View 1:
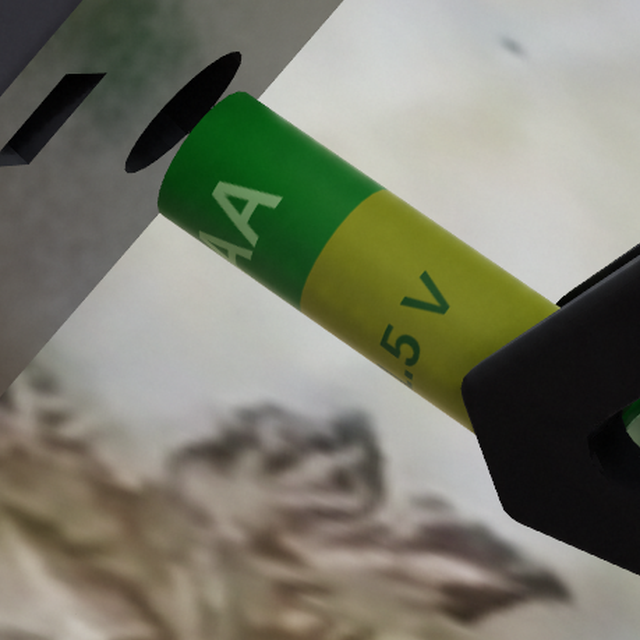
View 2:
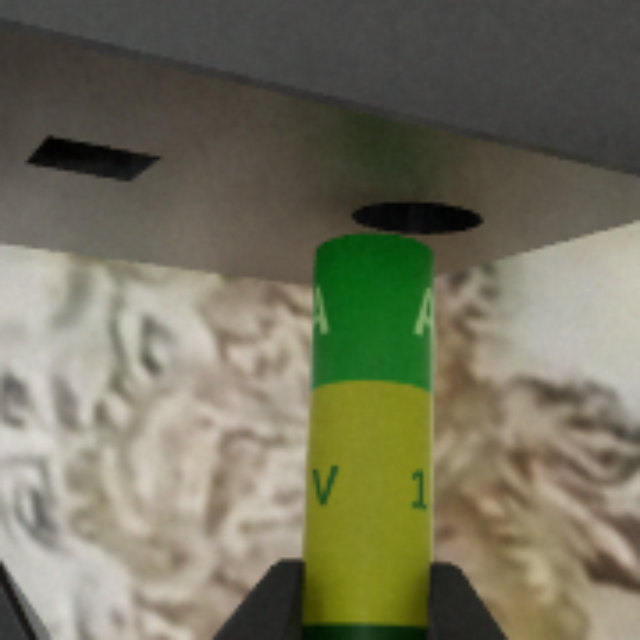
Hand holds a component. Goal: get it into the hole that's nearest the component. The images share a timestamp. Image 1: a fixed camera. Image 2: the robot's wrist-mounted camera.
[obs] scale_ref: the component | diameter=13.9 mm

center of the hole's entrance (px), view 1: (183, 112)
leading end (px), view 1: (192, 145)
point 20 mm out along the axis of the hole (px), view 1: (333, 256)
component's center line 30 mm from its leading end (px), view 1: (446, 322)
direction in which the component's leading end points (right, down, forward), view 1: [-0.78, -0.54, 0.32]
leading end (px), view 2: (375, 246)
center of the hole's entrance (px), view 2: (417, 219)
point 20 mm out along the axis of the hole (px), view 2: (410, 386)
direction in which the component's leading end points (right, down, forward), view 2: [0.02, -0.95, 0.30]
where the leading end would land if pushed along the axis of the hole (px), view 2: (376, 213)
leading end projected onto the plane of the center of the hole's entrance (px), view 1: (162, 117)
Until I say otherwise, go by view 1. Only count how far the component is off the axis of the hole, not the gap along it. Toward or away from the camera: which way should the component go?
Away from the camera
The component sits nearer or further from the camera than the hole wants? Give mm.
Nearer, 5 mm.
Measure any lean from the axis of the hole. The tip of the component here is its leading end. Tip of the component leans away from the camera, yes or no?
Yes
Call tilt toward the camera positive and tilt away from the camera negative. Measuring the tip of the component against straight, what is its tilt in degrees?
-6.6°
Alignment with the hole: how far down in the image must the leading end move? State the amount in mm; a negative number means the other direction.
-2
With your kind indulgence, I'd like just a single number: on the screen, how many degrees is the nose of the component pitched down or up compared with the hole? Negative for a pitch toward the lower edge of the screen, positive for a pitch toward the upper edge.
-8.5°
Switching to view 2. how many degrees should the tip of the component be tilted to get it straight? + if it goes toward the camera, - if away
+10.7°
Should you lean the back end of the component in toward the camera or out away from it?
away
